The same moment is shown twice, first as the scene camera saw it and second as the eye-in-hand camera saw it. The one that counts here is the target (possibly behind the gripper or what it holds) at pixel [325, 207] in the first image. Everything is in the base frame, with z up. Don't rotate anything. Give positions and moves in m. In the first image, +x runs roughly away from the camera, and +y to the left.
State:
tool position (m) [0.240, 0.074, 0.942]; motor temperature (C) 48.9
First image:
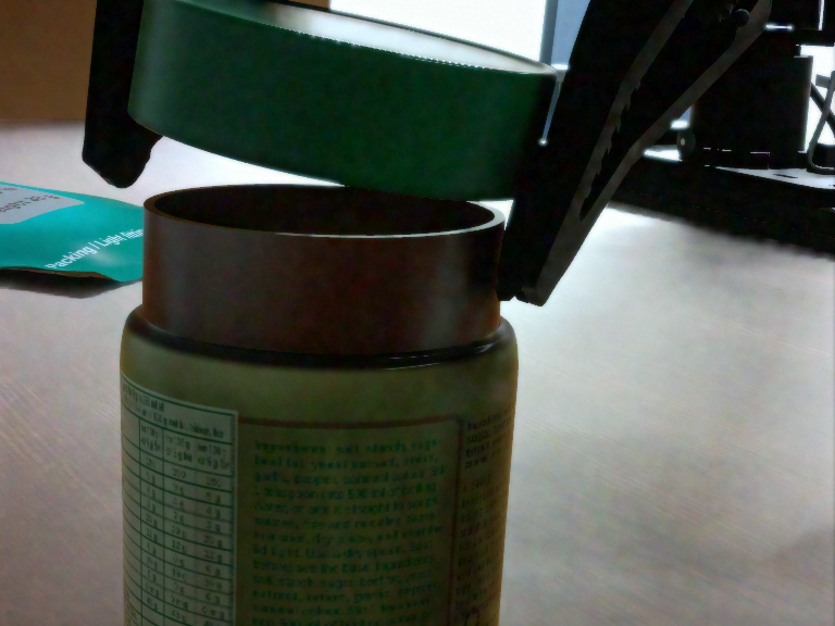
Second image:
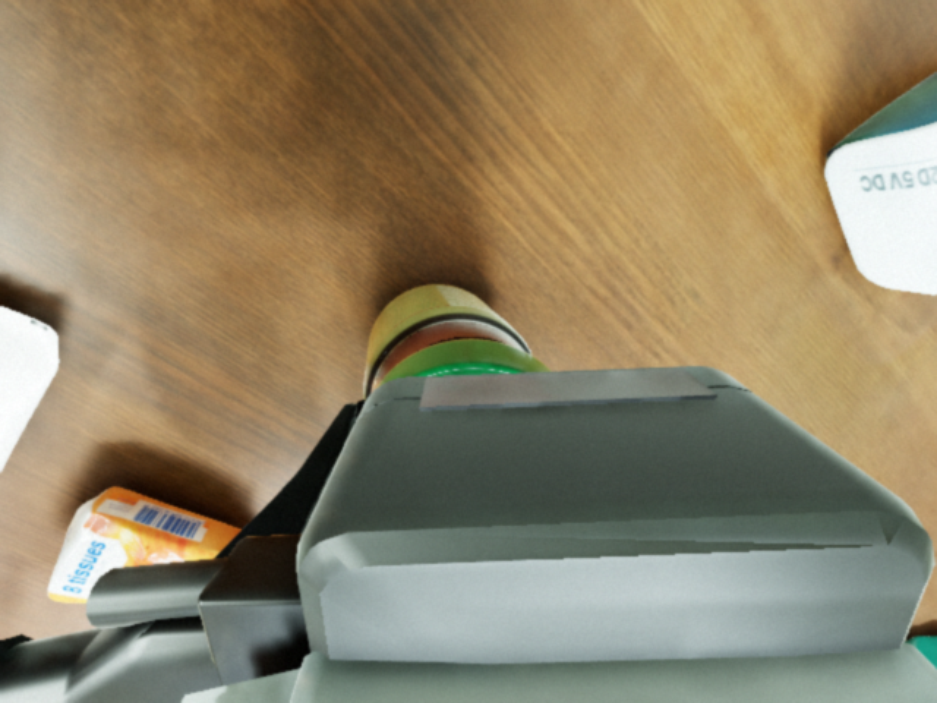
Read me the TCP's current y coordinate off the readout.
0.074 m
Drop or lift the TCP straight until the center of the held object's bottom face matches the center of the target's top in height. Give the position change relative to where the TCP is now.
[0.000, 0.000, -0.010]
